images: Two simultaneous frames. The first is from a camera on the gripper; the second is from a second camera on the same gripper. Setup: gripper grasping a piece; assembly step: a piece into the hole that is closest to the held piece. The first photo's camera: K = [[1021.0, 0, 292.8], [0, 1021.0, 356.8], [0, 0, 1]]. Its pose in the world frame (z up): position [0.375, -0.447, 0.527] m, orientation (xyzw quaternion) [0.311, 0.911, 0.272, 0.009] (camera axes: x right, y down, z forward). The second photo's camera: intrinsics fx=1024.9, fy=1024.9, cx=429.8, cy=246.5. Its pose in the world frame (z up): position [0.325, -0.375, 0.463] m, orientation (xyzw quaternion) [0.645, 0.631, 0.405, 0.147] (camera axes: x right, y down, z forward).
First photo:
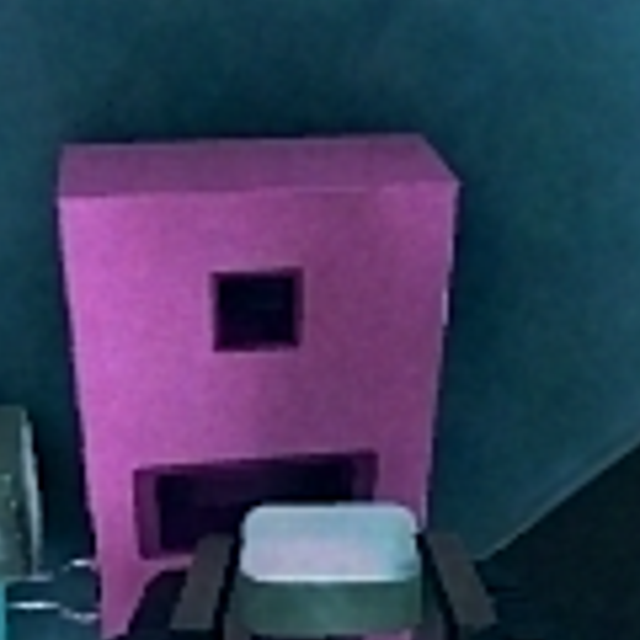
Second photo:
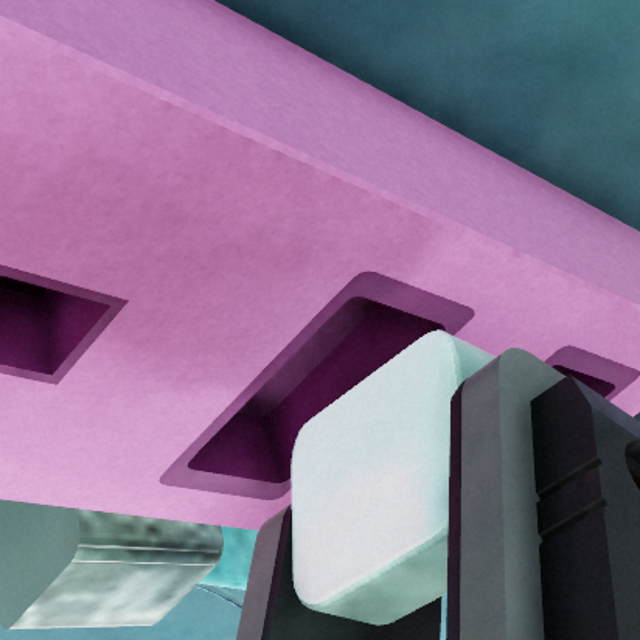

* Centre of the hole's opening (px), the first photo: (256, 505)
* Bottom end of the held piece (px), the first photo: (329, 531)
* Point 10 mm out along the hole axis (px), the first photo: (264, 544)
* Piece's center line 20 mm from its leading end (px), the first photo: (329, 600)
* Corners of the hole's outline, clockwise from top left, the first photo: (154, 474), (356, 459), (351, 533), (159, 550)
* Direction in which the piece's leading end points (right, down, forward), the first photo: [0.03, -0.33, 0.94]
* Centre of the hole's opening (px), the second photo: (314, 398)
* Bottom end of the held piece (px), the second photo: (395, 395)
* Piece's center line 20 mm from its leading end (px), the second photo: (407, 567)
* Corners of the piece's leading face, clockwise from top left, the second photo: (290, 434), (442, 321), (508, 354), (356, 458)
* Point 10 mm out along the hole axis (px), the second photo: (338, 468)
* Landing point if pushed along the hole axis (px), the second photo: (374, 342)
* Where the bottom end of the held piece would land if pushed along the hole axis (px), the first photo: (320, 501)

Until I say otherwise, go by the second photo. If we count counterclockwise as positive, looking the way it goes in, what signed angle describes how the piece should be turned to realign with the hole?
-2°

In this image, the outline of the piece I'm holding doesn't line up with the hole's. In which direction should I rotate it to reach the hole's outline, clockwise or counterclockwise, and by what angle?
Clockwise, 2°.

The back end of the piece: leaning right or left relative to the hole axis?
Left

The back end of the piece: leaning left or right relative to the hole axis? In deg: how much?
Left, 15 degrees

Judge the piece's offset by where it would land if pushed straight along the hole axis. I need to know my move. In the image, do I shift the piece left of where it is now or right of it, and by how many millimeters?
Left of it, 8.7 mm

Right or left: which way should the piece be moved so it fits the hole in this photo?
left

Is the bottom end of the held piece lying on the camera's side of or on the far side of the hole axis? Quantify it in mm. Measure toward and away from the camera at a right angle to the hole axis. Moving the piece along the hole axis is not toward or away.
Camera's side, 6.3 mm

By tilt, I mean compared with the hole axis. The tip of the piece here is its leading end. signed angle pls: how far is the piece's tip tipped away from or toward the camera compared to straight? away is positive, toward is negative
+2°

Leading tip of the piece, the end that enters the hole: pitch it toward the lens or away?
Toward the lens
